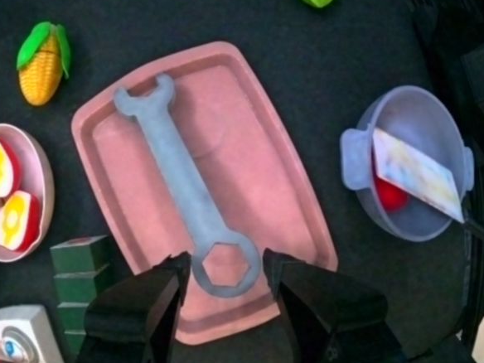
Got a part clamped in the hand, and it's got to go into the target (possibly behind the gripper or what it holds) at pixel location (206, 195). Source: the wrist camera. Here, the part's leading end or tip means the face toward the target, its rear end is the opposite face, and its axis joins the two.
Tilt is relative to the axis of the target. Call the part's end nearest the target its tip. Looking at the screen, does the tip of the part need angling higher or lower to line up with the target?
Higher
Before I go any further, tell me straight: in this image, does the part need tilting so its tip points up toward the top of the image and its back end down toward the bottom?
Yes
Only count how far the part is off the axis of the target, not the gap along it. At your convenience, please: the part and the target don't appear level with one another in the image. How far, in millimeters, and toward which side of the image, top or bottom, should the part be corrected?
Toward the bottom, 13.5 mm
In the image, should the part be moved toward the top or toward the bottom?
Bottom
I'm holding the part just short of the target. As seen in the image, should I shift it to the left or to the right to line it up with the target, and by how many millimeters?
To the right, 17.5 mm
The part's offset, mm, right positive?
-17.5 mm
